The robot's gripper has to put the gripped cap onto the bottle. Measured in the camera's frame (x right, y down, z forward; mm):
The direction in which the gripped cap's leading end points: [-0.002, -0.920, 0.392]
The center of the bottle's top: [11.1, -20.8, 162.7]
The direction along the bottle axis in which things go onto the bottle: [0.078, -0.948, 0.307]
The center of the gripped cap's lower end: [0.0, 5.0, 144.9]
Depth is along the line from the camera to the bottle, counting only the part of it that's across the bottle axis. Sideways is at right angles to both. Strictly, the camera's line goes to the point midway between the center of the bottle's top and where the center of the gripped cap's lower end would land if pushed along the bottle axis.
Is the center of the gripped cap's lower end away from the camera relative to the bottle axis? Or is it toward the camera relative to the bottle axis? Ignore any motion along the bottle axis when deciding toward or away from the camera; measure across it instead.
toward
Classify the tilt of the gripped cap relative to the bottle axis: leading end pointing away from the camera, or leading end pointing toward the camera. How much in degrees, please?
5.1° away
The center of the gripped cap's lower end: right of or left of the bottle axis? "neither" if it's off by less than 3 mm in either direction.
left
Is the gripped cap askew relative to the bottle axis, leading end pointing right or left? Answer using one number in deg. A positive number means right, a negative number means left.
-4.7
